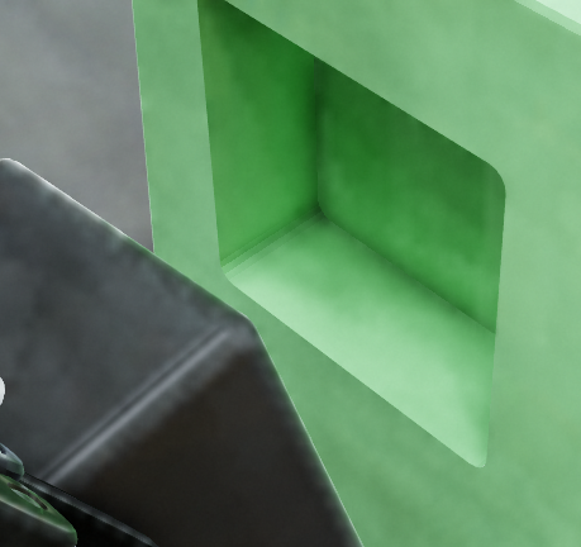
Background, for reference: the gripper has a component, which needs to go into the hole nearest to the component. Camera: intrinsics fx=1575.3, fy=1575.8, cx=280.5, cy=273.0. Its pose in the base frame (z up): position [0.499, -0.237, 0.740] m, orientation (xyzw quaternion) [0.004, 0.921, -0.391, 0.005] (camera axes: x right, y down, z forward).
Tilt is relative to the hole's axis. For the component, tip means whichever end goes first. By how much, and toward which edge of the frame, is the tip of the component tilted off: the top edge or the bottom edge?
6.2° toward the top edge
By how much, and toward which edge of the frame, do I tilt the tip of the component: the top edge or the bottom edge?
6.2° toward the bottom edge
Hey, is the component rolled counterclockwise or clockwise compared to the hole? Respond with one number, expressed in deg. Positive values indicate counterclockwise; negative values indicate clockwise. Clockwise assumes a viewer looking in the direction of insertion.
11.2
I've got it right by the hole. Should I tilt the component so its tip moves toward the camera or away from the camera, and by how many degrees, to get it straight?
Tip away from the camera, 11.0°
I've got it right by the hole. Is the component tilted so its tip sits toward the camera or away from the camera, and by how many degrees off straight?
Tip toward the camera, 11.0°
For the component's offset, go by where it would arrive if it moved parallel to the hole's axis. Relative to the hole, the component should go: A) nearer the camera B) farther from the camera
A
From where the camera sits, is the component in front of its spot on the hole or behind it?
behind
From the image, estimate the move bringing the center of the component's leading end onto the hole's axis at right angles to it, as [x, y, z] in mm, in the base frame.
[2.3, -2.4, 5.3]
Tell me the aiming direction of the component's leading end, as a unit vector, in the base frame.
[-0.73, -0.65, 0.22]
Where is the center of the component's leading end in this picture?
(198, 368)
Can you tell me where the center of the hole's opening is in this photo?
(342, 232)
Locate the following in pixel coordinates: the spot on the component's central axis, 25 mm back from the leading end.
(89, 461)
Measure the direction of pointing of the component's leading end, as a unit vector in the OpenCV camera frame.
[0.73, -0.61, 0.31]
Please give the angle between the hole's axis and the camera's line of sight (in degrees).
58.1°
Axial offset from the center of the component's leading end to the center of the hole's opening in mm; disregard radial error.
39.1 mm
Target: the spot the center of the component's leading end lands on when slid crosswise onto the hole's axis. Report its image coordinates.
(184, 338)
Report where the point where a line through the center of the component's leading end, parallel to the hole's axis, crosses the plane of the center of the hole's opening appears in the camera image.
(354, 262)
